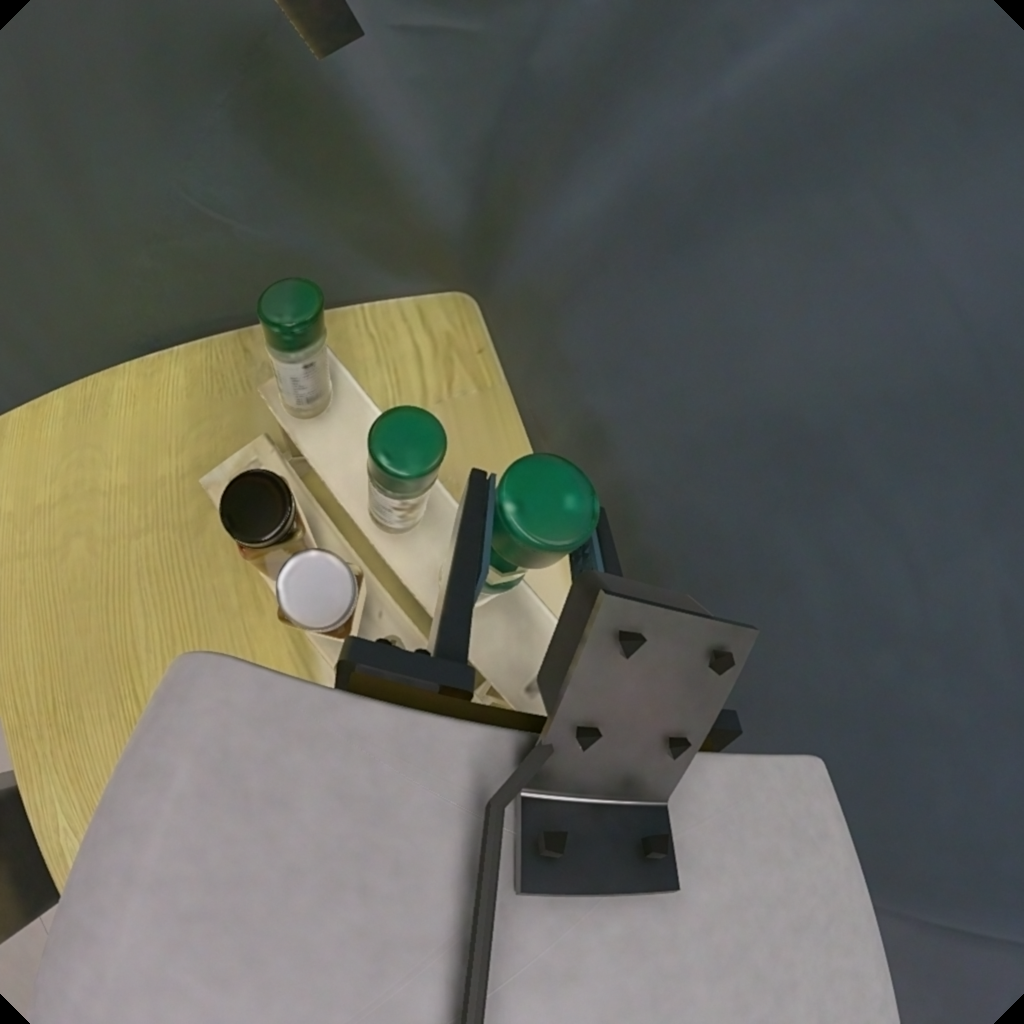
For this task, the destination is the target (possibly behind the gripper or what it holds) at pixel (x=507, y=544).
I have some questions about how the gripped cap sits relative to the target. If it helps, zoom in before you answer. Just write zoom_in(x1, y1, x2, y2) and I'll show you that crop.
zoom_in(390, 440, 560, 610)
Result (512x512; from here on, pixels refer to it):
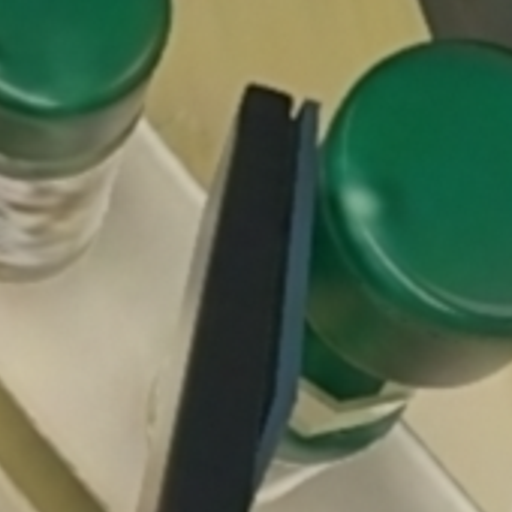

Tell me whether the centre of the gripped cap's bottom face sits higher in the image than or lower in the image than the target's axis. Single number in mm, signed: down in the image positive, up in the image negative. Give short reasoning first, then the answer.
Leading end at (420, 253), target at (353, 313)
Gap along the axis ≈ 31.0 mm
Pushed straight on, it lands at (353, 313)
Its miss has a component of 0.1 px up in the image
Scale that way ≈ 6.93 px/mm
Offset = 0.1 / 6.93 = 0.0 mm
Answer: 0.0

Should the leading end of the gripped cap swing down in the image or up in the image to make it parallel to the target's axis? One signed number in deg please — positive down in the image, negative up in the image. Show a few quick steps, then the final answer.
Leading end at (420, 253)
20 mm back along its center line: (479, 186)
If it were straight, that would be at (476, 202)
The difference has a component of 16.1 px up in the image
At about 8.76 px/mm, that's 16.1 / 8.76 = 1.8 mm
Its tail end leans asin(1.8 / 20) = 5° that way, so its leading end points down in the image
Answer: -5
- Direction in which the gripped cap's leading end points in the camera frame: [-0.29, 0.38, 0.88]
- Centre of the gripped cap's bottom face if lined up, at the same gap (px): (420, 253)
